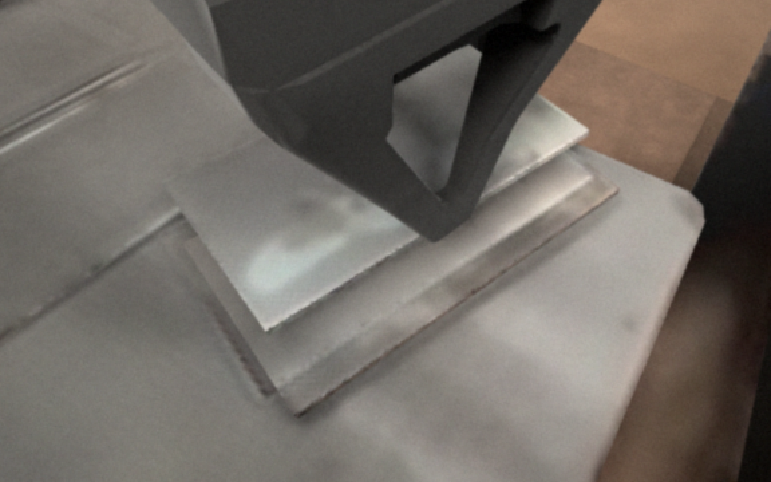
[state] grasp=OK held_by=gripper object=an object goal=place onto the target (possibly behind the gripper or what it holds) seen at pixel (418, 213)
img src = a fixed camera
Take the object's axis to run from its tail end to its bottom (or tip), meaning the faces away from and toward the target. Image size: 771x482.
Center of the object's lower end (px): (391, 160)
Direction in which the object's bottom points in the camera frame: [-0.05, 0.54, 0.84]
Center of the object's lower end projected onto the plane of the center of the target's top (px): (392, 168)
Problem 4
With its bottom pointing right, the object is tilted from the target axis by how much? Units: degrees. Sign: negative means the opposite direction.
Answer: 0.7
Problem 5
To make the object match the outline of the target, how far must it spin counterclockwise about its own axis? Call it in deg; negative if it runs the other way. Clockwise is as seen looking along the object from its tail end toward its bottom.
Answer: -0.6
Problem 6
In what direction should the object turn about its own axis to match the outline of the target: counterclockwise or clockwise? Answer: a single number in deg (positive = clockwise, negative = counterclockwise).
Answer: 0.6
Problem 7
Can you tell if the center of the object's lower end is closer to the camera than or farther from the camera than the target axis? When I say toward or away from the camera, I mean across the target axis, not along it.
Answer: Farther
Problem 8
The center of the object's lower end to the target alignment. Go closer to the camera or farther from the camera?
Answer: Closer
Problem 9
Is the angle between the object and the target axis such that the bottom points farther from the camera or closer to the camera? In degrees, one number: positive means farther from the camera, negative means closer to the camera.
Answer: -0.7
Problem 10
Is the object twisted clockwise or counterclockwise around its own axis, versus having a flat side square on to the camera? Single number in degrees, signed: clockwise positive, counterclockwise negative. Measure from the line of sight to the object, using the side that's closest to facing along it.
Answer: -31.0
